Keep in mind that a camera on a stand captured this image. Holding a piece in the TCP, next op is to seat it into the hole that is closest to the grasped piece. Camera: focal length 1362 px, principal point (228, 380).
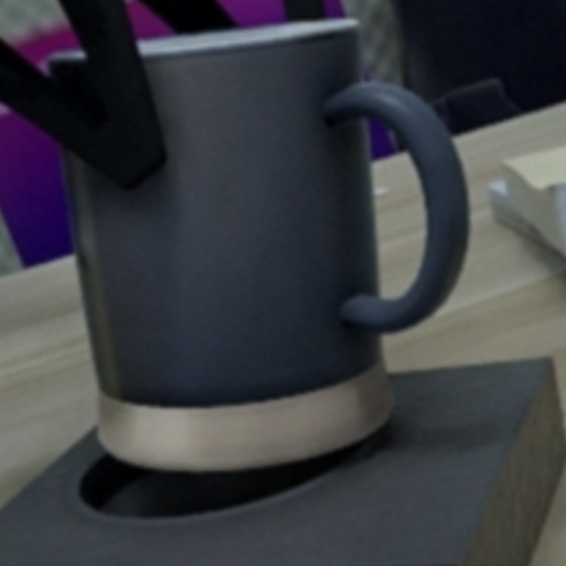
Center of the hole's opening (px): (223, 452)
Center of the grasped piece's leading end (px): (246, 424)
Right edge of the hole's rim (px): (369, 416)
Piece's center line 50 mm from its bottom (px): (224, 249)
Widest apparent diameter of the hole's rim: 300 px
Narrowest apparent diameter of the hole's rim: 100 px
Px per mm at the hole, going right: 3.6
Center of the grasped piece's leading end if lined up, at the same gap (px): (218, 431)
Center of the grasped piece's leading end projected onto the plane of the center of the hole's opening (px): (251, 446)

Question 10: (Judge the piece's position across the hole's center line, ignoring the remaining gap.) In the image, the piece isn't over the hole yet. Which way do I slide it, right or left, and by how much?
Left, 8 mm

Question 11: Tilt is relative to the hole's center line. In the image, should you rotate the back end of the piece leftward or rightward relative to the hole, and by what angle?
Leftward, 6°

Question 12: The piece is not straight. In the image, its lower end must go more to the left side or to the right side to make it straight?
right

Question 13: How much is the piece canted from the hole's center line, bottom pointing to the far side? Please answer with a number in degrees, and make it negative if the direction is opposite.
-1
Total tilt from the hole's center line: 6°
